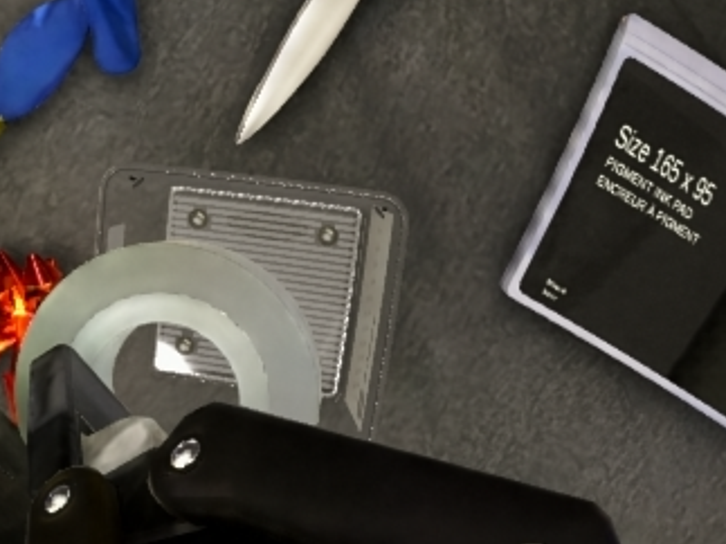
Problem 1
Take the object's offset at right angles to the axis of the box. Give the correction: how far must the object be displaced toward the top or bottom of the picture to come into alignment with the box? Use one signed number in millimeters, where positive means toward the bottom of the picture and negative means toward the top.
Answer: +18 mm
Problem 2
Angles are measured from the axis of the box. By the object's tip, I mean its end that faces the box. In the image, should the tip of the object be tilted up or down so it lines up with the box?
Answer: up
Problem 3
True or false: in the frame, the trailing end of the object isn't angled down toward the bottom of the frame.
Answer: True
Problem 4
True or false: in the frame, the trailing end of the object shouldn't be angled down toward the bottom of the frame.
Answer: False
